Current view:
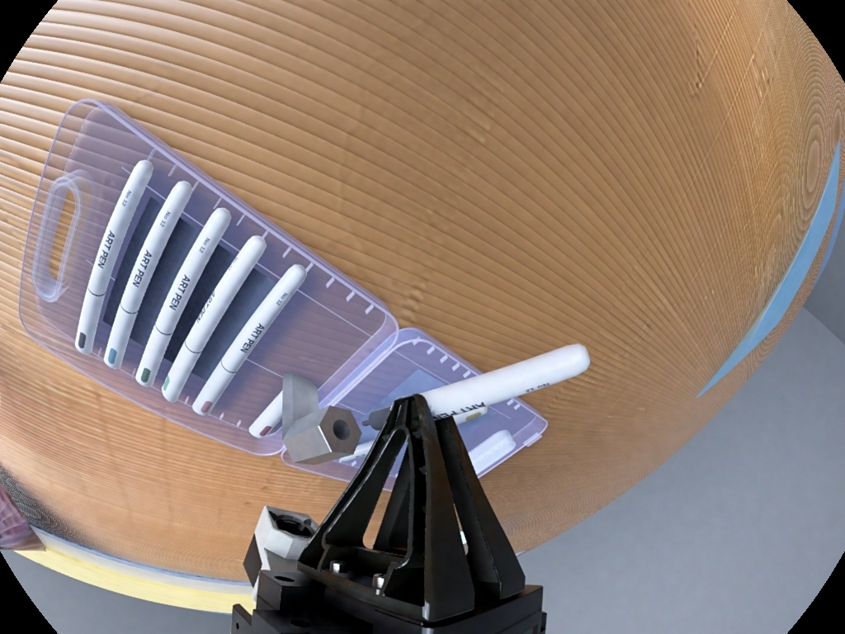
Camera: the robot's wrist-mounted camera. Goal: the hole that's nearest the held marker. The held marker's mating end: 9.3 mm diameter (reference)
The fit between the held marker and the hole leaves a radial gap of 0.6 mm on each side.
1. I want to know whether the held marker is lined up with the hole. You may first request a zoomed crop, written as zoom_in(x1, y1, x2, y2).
zoom_in(310, 370, 410, 470)
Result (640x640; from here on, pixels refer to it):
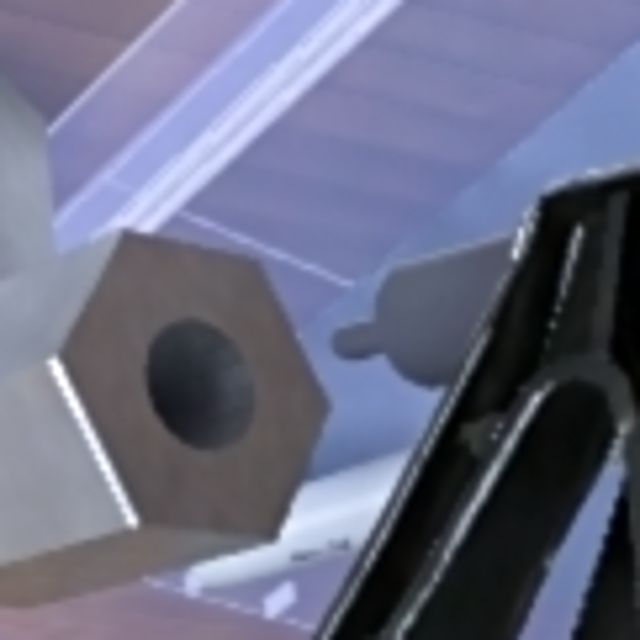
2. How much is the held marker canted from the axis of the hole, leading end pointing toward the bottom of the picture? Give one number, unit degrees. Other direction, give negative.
-5
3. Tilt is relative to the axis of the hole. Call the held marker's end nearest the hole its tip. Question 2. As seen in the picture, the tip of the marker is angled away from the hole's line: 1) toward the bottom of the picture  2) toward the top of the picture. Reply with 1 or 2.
2
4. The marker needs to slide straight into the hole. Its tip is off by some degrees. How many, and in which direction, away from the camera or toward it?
4 degrees, away from the camera.
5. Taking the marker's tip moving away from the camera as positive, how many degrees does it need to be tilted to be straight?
-4°
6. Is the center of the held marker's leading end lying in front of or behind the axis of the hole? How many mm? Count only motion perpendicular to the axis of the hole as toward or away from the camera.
Behind, 2 mm
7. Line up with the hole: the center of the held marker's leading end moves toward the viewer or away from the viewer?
Toward
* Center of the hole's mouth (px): (201,384)
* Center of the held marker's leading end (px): (336,345)
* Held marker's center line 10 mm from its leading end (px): (429,324)
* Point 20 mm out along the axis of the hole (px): (376,318)
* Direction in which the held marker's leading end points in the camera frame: [-0.76, 0.36, 0.55]
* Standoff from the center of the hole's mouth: 13 mm
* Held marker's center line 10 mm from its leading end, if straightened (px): (431,309)
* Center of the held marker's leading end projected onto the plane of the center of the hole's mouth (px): (223,387)
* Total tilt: 6°
